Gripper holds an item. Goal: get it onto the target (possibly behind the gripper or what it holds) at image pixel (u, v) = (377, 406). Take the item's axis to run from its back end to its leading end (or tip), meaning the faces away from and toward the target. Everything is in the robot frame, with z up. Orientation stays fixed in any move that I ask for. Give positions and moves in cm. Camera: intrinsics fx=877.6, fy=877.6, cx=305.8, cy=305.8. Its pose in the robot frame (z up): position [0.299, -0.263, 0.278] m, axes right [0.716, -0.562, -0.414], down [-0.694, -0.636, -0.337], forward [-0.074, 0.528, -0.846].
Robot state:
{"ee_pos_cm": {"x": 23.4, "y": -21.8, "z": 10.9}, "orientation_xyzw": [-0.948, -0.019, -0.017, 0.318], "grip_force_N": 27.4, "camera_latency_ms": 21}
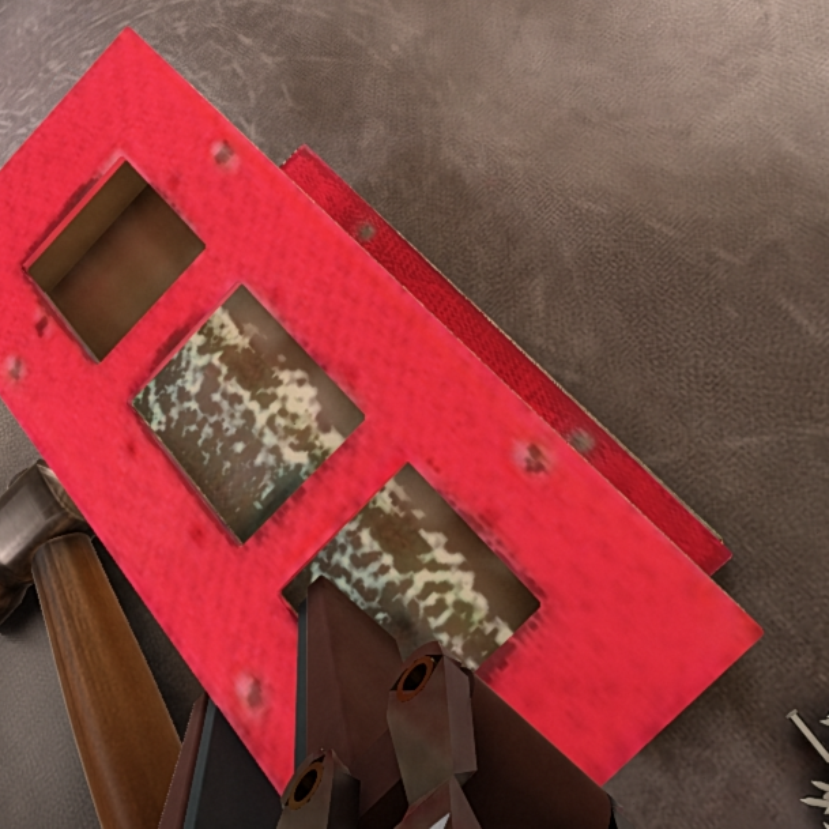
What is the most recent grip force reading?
27.4 N
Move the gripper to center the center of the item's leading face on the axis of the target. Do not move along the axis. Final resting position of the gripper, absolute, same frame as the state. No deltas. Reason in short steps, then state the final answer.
Now at {"x": 23.4, "y": -21.8, "z": 10.9}
Move by {"x": 1.1, "y": 1.3, "z": 0.0}
x: 23.4 + 1.1 = 24.5
y: -21.8 + 1.3 = -20.5
z: 10.9 + 0.0 = 10.9
So: {"x": 24.5, "y": -20.5, "z": 10.9}
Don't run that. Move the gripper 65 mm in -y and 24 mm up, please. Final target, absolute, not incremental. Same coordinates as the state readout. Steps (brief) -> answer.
Now at {"x": 23.4, "y": -21.8, "z": 10.9}
Move by {"x": 0.0, "y": -6.5, "z": 2.4}
x: 23.4 + 0.0 = 23.4
y: -21.8 - 6.5 = -28.3
z: 10.9 + 2.4 = 13.3
So: {"x": 23.4, "y": -28.3, "z": 13.3}
